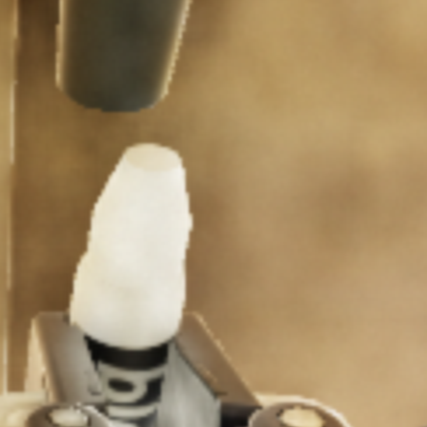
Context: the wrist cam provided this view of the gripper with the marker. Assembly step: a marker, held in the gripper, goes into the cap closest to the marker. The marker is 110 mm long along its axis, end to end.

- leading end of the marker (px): [152, 157]
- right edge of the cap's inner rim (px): [164, 93]
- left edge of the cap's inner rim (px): [59, 81]
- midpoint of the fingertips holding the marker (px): [110, 361]
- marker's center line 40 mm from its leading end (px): [114, 367]
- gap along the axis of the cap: 8.9 mm
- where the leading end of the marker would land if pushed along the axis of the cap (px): [162, 101]
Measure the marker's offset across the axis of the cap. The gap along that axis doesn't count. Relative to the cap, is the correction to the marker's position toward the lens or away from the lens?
Away from the lens
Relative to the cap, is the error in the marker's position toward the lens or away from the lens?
Toward the lens
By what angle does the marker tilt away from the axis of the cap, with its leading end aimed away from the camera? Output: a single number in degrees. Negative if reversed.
0
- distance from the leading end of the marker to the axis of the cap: 7.8 mm
